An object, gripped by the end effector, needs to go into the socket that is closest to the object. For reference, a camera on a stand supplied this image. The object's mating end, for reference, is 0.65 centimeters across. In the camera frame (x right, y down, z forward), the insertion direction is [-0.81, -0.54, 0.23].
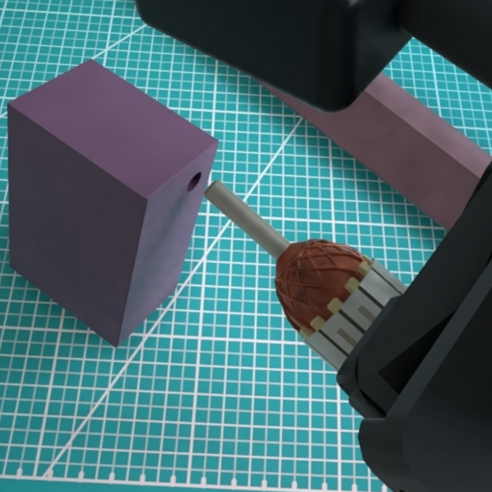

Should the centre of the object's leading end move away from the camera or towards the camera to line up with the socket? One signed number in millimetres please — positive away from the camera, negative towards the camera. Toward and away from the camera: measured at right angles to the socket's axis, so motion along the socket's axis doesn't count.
3.0

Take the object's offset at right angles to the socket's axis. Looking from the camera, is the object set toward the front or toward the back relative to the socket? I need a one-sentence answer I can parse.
It is set toward the front.

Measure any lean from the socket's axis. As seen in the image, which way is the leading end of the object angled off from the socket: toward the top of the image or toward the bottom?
top

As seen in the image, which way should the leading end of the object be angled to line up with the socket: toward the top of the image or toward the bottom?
bottom

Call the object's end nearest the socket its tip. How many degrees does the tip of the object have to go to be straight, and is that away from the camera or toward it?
10°, away from the camera

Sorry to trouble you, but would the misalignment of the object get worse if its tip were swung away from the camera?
No
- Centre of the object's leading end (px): (209, 186)
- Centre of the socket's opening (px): (194, 182)
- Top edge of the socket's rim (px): (200, 172)
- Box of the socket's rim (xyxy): [186, 171, 201, 192]
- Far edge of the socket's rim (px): (197, 184)
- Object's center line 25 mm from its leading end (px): (274, 243)
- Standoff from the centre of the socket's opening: 5.6 mm
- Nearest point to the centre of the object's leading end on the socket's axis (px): (209, 192)
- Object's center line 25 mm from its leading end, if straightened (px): (280, 233)
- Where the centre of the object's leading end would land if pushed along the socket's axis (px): (194, 176)
